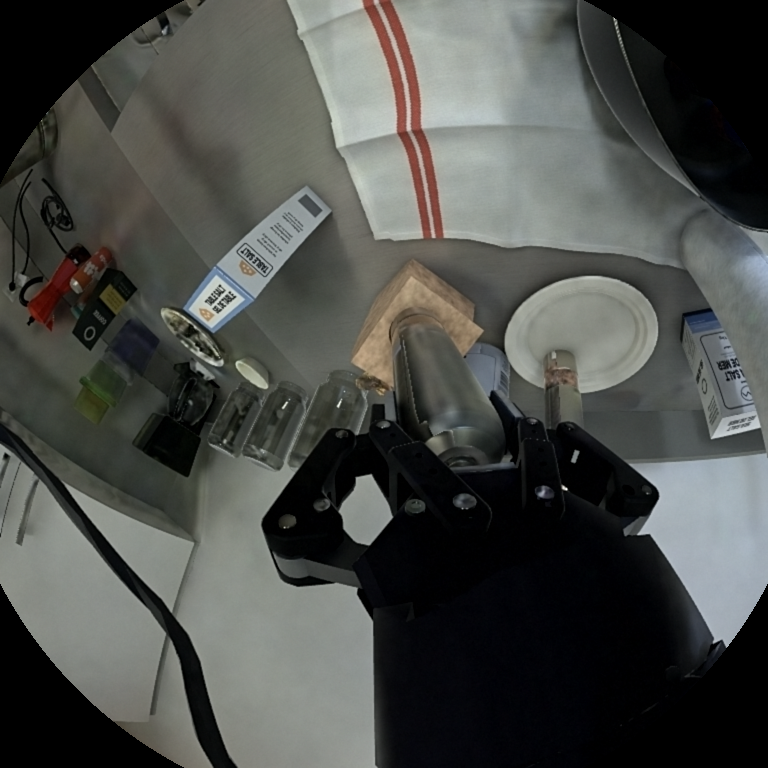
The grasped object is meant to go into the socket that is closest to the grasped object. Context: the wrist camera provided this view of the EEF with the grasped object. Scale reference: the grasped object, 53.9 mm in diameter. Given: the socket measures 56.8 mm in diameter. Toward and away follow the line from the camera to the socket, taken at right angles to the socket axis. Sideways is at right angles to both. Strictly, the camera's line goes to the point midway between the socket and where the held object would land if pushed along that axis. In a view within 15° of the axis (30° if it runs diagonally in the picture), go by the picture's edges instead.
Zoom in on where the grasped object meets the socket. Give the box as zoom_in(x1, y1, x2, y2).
zoom_in(340, 270, 530, 460)
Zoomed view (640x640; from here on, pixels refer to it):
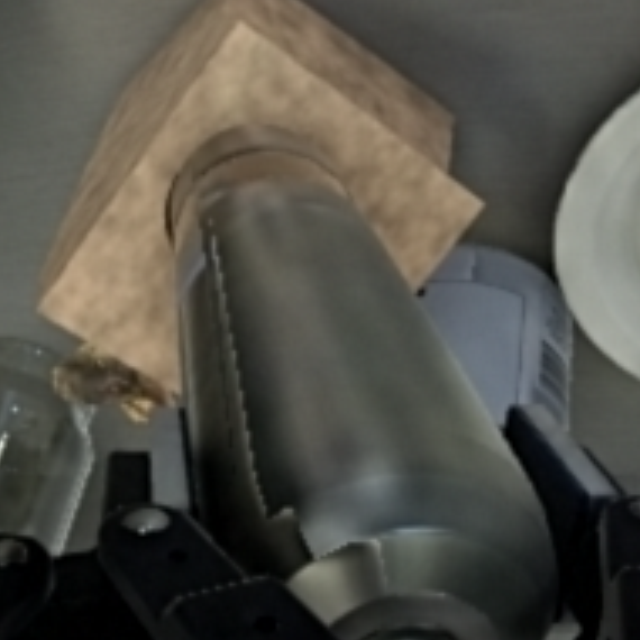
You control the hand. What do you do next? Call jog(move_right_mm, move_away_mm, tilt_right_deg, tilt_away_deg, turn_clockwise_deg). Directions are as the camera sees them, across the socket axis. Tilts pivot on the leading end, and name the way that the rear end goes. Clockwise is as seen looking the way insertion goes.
jog(-2.5, 3.3, 4, 1, 0)
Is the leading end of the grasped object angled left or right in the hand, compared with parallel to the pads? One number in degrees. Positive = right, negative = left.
1
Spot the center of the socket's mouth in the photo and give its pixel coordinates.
(253, 216)
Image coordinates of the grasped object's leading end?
(256, 205)
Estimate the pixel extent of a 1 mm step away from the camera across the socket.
3.0
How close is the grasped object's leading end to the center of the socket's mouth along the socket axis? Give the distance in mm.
Unclear at this size: roughly 0 to 20 mm. A closer look would settle it.
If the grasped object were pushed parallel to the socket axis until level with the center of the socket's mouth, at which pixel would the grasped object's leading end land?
(254, 203)
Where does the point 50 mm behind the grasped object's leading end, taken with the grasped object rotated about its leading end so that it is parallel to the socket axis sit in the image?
(287, 255)
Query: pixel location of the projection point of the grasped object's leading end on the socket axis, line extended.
(254, 218)
